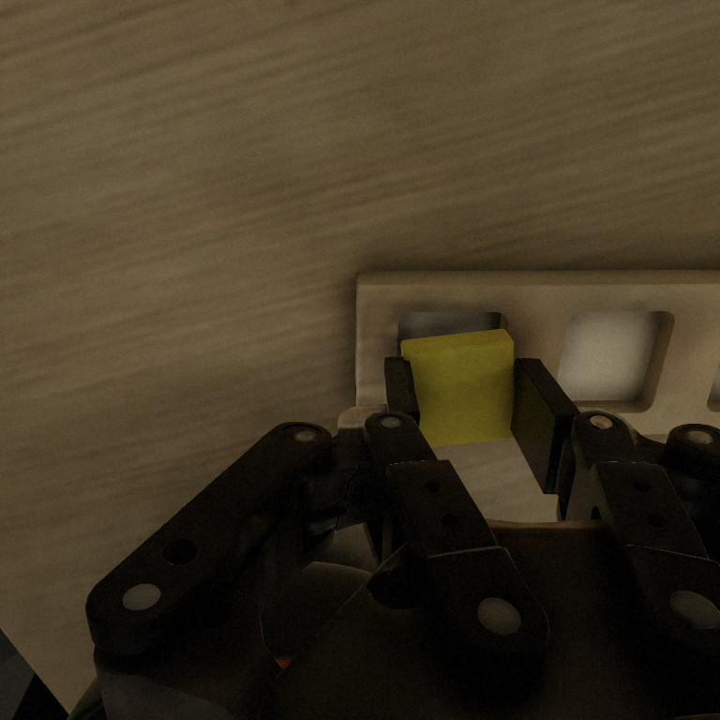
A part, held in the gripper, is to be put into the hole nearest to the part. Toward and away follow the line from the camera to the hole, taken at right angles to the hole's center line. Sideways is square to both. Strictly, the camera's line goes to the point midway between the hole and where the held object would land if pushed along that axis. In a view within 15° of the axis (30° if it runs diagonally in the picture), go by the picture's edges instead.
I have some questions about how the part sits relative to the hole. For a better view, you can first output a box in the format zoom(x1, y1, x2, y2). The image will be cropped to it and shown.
zoom(300, 260, 540, 500)
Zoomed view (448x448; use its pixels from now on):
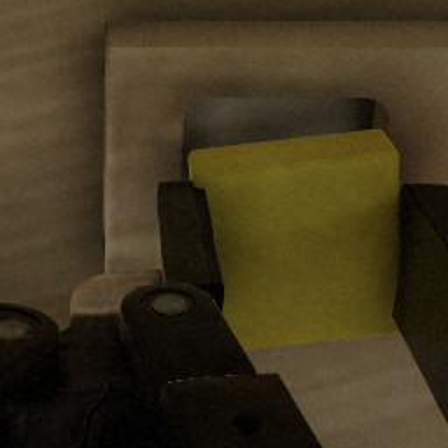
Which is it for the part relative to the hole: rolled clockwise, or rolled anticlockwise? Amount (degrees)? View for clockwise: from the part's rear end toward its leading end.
7.5 deg anticlockwise
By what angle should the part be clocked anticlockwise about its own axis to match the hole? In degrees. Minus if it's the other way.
-7.5
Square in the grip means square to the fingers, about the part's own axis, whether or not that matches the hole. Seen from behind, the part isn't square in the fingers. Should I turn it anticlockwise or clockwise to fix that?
clockwise
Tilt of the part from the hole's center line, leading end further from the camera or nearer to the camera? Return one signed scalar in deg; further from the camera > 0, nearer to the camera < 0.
4.0
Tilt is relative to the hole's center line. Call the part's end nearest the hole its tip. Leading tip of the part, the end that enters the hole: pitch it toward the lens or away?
Toward the lens
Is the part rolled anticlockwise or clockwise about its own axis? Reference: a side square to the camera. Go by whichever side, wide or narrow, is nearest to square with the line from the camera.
Clockwise
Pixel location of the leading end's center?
[289, 227]
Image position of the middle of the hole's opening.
[279, 198]
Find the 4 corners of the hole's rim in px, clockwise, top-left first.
[184, 97], [392, 98], [365, 290], [174, 291]
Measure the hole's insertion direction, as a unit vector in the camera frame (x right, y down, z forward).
[-0.03, -0.45, 0.89]
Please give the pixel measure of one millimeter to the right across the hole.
6.0
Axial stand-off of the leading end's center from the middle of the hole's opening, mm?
9.4 mm
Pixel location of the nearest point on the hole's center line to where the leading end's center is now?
[289, 225]
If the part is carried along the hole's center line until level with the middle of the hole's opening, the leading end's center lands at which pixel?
[279, 200]
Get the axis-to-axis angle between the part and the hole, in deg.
4.0
